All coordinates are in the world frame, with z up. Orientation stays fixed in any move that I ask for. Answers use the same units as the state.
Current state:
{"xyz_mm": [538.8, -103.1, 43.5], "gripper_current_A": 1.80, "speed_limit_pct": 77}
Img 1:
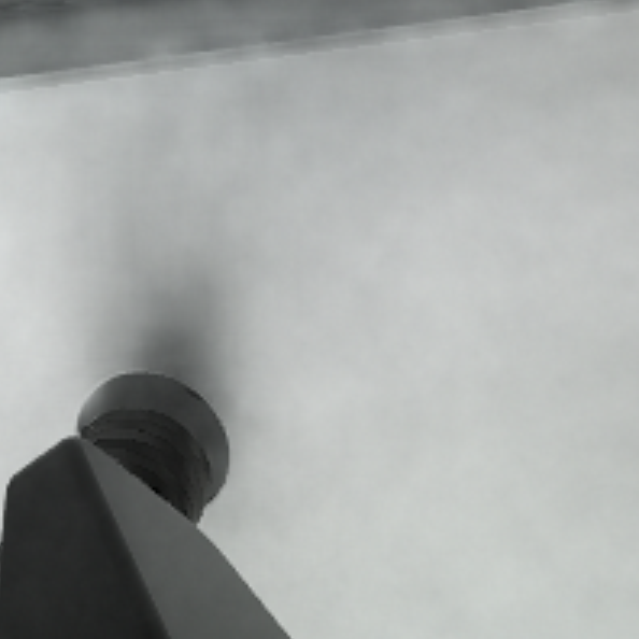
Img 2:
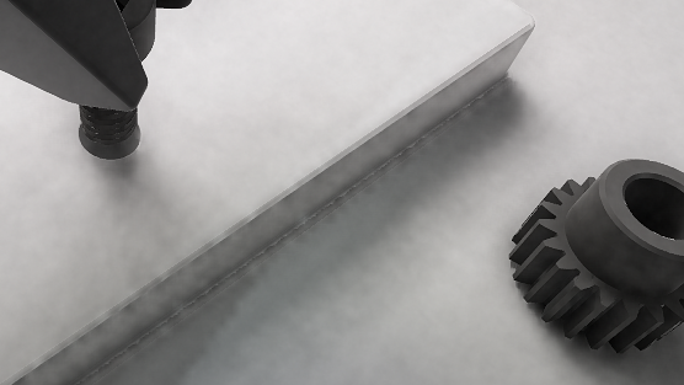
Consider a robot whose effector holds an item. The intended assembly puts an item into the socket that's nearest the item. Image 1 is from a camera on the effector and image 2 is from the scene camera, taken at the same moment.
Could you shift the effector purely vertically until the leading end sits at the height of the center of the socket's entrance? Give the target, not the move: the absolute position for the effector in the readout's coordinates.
[538.8, -103.1, 40.7]

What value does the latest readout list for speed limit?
77%
